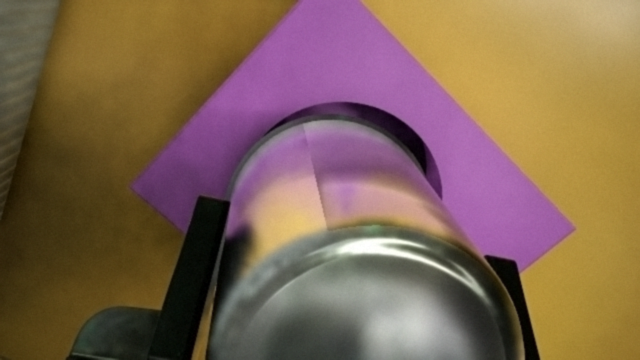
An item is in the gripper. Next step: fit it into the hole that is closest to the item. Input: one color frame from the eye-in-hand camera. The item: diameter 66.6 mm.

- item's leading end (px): (328, 218)
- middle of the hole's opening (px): (340, 201)
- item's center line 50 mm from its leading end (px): (344, 280)
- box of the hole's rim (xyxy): [240, 101, 442, 290]
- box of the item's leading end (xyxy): [224, 114, 431, 314]
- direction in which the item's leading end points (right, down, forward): [-0.05, -0.22, 0.97]
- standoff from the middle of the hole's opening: 9.4 mm
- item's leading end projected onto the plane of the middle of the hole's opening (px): (329, 207)

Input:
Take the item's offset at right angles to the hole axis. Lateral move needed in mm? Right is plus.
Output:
3.7 mm

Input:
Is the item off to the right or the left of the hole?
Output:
It's off to the left.

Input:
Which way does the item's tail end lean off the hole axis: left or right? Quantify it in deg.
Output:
right, 4.9°

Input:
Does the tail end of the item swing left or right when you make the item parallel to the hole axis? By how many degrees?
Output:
left, 4.9°

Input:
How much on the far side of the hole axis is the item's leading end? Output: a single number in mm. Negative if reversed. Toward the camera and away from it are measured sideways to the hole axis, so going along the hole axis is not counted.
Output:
2.1

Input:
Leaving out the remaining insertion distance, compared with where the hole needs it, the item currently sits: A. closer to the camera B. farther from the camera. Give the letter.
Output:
B

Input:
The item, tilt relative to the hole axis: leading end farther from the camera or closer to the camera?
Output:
farther
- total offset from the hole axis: 4.3 mm
